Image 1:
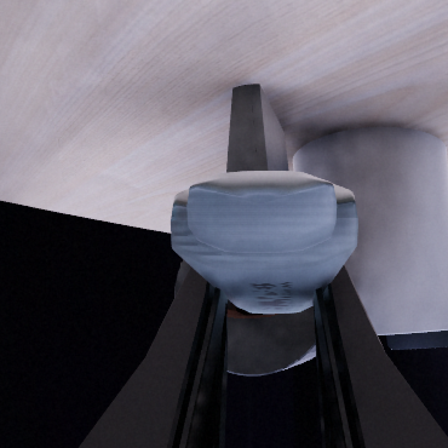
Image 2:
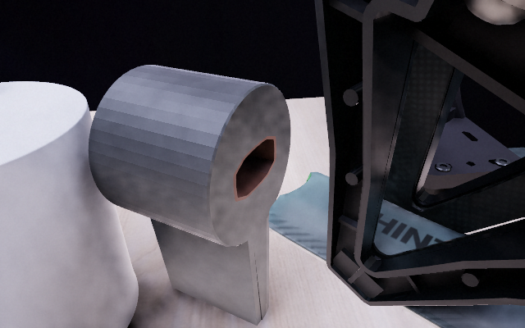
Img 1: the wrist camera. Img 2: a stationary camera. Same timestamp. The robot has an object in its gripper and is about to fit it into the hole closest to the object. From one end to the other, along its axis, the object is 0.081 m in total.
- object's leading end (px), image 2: (294, 200)
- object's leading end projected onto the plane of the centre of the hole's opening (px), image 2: (235, 182)

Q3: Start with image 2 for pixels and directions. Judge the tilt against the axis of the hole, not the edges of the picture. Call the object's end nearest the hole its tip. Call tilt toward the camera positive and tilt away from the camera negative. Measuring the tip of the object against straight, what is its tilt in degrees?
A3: -8°

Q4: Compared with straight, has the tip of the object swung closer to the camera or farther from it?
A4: farther
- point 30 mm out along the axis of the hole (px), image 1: (219, 283)
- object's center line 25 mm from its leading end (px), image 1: (272, 277)
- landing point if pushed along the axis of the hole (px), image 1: (288, 296)
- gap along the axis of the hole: 20.1 mm

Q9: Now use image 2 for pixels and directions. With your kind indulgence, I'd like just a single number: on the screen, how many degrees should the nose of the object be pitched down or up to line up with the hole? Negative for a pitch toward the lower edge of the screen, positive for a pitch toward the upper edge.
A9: -9°

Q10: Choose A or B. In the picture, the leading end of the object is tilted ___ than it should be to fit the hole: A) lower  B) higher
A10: B
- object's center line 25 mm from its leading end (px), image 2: (374, 239)
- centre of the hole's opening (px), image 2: (256, 167)

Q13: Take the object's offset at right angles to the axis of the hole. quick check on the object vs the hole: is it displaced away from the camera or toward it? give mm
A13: toward the camera, 11.6 mm
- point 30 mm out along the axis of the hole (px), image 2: (342, 189)
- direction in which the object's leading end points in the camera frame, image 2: [-0.76, -0.35, 0.54]
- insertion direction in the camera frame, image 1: [0.18, 0.29, 0.94]
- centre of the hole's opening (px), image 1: (249, 293)
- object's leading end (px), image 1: (274, 291)

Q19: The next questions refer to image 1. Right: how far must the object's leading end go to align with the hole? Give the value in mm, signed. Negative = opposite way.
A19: -13.4
